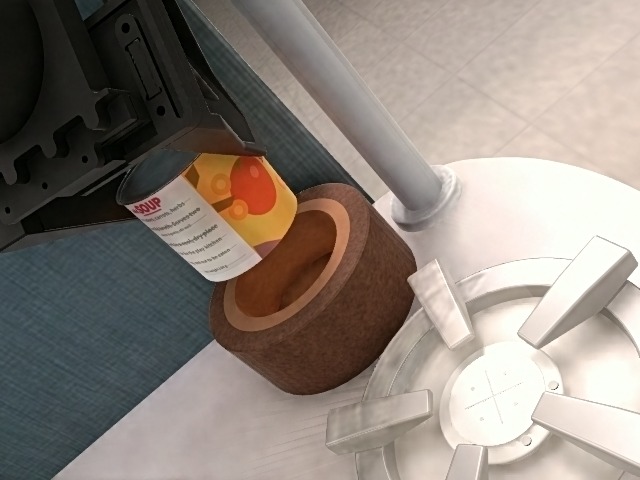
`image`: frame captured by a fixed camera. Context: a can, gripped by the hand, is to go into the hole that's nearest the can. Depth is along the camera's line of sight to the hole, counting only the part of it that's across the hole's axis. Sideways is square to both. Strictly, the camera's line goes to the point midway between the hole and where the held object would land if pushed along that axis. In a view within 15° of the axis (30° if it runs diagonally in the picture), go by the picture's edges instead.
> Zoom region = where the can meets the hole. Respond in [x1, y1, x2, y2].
[120, 80, 430, 390]
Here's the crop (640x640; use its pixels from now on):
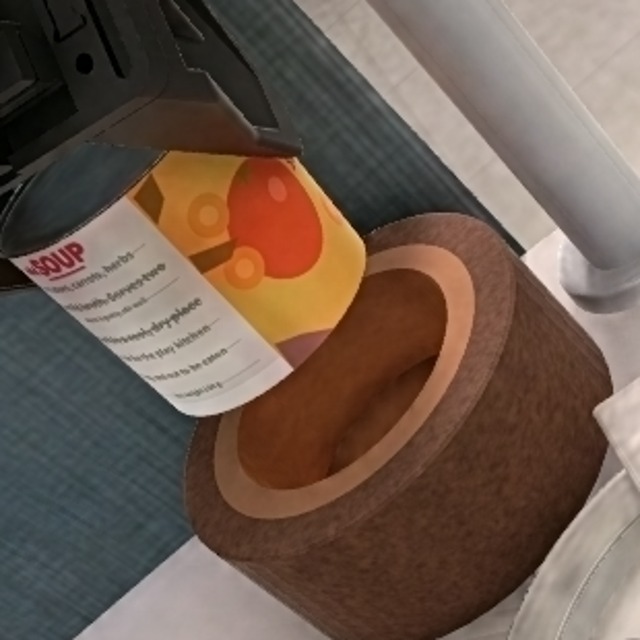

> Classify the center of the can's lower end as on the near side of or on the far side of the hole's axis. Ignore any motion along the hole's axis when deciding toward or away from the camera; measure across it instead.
far side

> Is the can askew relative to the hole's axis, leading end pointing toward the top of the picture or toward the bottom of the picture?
down

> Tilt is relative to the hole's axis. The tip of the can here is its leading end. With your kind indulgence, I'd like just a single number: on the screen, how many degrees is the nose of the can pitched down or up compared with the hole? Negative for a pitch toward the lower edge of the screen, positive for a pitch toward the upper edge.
-4°

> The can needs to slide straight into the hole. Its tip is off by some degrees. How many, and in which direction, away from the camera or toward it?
2 degrees, toward the camera.
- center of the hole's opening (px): x=338, y=374
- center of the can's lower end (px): x=265, y=318
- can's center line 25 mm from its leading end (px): x=195, y=245
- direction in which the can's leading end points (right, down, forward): [0.57, 0.65, 0.50]
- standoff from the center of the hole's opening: 23.7 mm
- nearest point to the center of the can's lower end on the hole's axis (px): x=274, y=316
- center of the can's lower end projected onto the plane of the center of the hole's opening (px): x=329, y=376
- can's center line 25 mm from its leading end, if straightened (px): x=191, y=251
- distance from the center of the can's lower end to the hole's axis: 3.2 mm
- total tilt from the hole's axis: 4°
